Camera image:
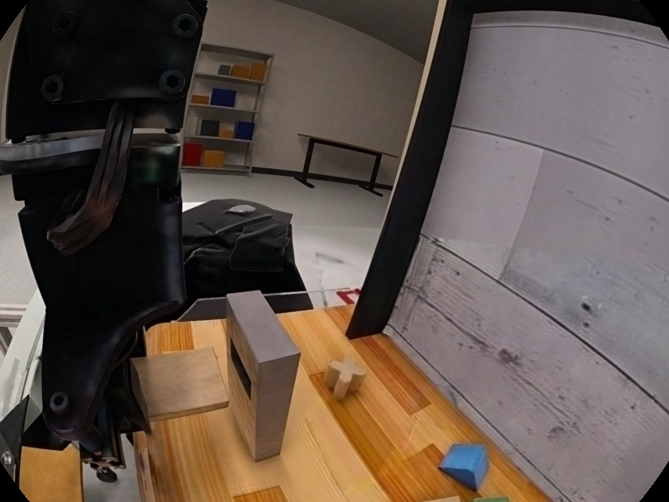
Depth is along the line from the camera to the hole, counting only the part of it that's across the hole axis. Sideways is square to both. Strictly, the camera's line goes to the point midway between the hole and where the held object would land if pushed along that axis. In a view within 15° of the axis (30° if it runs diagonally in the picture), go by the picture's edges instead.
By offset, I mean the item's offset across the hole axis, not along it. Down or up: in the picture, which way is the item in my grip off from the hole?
down
